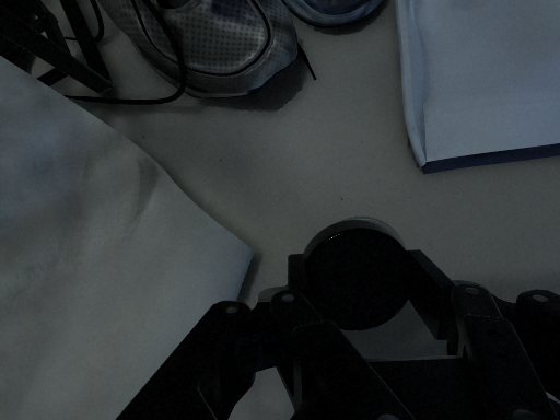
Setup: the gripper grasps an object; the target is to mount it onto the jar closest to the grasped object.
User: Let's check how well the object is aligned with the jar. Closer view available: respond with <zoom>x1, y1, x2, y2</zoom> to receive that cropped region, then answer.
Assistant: <zoom>240, 170, 450, 380</zoom>
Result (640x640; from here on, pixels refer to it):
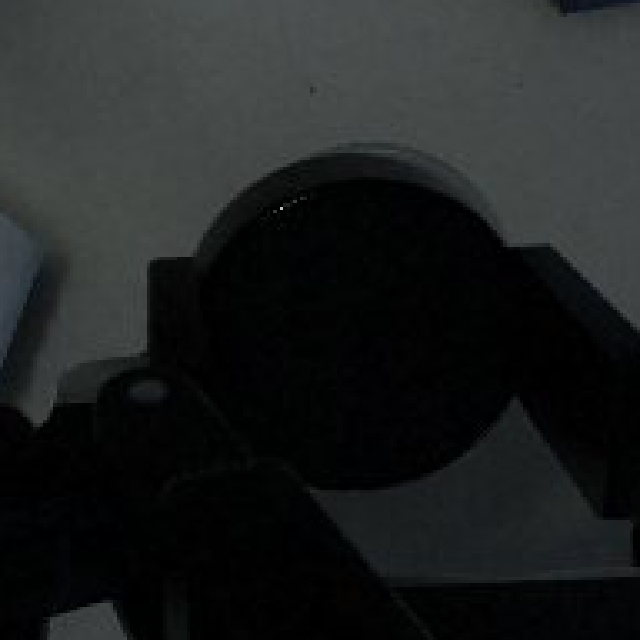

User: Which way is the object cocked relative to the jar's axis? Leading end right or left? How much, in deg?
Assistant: Left, 7 degrees

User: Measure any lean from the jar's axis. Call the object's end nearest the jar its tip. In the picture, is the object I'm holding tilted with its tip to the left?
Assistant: Yes

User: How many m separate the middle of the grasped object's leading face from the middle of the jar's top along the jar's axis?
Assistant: Unclear when looking along the axis: about 0.0000 to 0.0150 m. A look from the side would settle it.
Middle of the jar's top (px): (378, 281)

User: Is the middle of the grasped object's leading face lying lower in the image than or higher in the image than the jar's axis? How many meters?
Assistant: Lower, 0.0032 m

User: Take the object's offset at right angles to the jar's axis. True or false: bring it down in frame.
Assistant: False
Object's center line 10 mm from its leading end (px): (356, 334)
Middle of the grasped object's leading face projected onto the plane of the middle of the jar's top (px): (339, 300)
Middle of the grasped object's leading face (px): (343, 305)
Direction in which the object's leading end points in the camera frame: [0.00, -0.26, 0.96]

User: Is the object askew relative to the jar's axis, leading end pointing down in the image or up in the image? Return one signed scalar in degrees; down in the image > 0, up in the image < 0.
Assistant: -19

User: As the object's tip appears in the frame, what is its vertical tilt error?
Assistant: Tip tilted up
